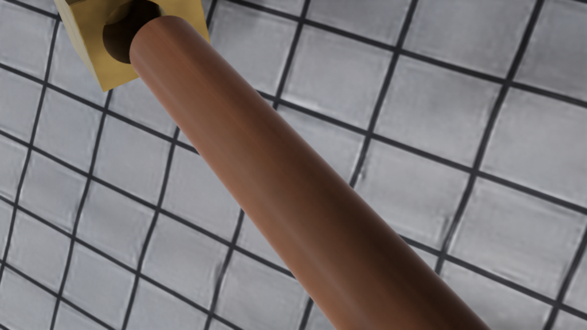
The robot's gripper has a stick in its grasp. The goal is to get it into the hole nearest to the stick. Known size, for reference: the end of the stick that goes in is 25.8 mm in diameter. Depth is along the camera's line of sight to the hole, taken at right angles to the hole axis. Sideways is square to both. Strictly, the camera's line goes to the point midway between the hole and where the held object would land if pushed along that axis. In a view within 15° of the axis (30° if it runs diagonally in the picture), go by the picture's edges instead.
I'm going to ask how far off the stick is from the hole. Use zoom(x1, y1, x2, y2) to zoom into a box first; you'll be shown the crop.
zoom(10, 0, 330, 320)
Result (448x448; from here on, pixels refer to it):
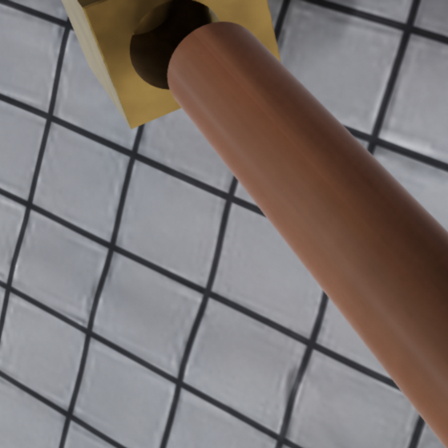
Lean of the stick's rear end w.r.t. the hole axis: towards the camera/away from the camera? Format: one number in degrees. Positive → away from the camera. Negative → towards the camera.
0
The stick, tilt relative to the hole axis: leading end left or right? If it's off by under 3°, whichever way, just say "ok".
ok
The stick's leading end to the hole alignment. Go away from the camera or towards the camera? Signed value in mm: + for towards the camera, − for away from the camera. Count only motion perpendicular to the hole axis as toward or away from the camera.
-10
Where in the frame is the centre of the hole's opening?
[178, 45]
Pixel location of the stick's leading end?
[215, 68]
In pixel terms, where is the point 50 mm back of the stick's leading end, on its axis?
[308, 174]
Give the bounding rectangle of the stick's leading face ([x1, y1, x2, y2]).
[166, 20, 261, 112]
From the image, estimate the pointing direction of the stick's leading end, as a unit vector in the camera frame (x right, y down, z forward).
[-0.54, -0.58, 0.61]
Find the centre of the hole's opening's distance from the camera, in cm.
25.7 cm
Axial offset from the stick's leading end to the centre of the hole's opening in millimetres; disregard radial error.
32 mm
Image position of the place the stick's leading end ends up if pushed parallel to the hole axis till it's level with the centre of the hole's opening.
[168, 13]
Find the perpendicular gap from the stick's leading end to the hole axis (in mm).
11 mm
